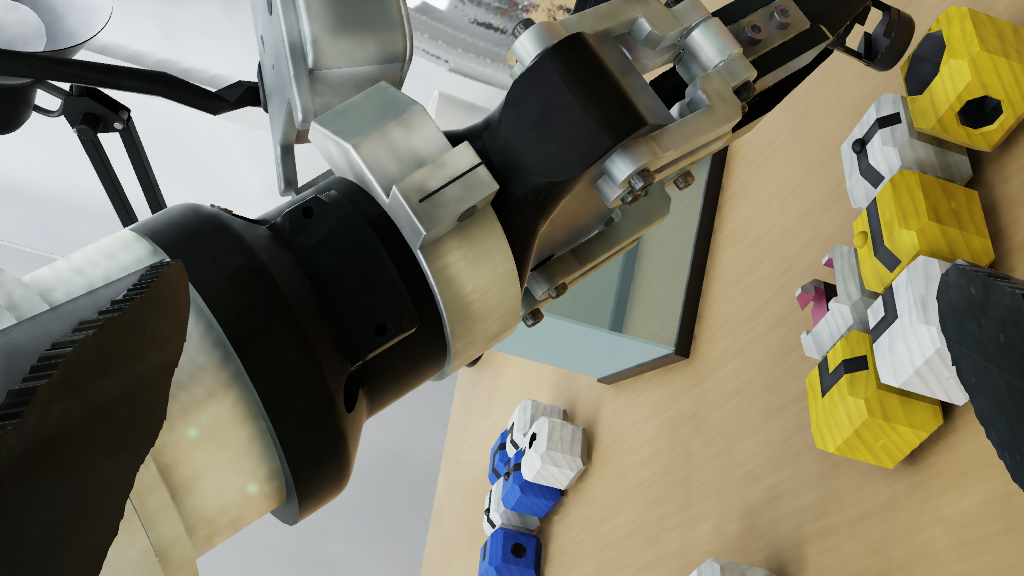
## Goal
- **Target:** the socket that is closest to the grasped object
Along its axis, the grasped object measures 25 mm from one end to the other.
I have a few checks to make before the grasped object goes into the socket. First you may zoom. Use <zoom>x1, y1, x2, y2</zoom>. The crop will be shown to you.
<zoom>810, 0, 970, 160</zoom>
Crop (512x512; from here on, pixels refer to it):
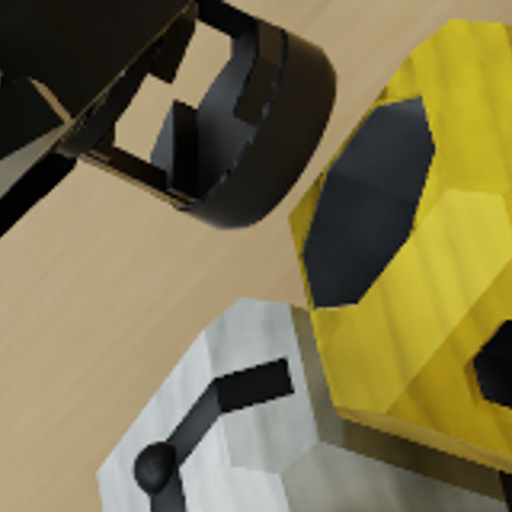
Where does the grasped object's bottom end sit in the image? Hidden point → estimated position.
[285, 147]
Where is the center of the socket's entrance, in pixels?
[365, 202]
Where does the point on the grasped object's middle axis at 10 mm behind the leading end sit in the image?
[183, 96]
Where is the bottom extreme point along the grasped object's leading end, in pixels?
[236, 236]
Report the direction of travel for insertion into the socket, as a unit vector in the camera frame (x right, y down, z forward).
[0.94, 0.26, 0.20]
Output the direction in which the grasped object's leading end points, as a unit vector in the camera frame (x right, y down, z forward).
[0.91, 0.40, 0.13]
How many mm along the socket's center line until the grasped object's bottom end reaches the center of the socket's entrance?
6 mm
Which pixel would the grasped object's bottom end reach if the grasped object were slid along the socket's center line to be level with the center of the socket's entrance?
[344, 167]
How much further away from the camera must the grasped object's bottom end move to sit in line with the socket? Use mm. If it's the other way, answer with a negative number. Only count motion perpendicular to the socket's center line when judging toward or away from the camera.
-6
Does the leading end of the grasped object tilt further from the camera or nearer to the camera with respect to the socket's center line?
nearer
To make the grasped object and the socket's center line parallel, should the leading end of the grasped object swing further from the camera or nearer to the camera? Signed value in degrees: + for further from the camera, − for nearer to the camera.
6
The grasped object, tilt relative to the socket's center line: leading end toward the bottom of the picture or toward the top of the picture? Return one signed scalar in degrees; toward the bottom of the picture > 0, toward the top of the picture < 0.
7
